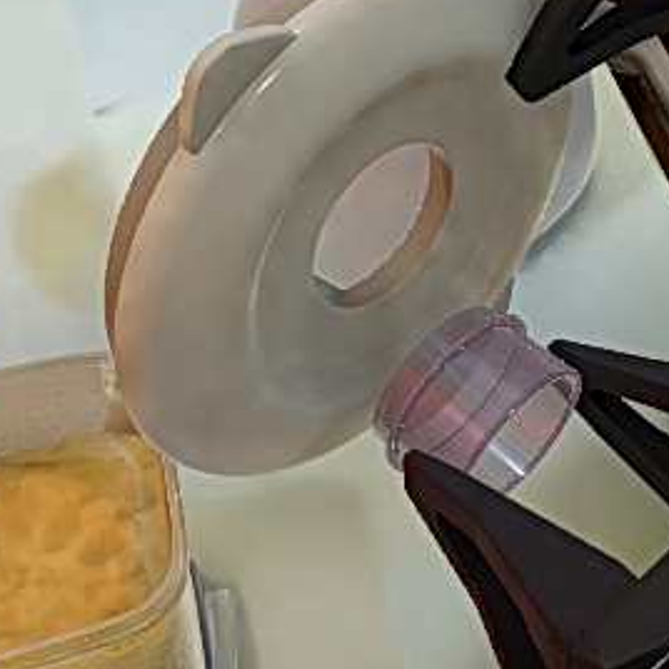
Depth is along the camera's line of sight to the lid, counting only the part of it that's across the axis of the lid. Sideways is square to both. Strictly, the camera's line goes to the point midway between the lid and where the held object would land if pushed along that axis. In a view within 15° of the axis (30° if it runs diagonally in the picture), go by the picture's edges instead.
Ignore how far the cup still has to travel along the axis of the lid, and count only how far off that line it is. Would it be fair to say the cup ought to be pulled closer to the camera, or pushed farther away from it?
pulled
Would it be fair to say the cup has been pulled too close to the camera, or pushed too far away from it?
pushed
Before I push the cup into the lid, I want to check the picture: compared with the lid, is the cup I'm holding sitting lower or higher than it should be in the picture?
lower
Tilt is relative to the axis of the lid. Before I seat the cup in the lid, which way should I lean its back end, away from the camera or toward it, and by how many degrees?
Toward the camera, by 7 degrees.
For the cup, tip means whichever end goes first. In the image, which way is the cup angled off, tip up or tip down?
Tip up
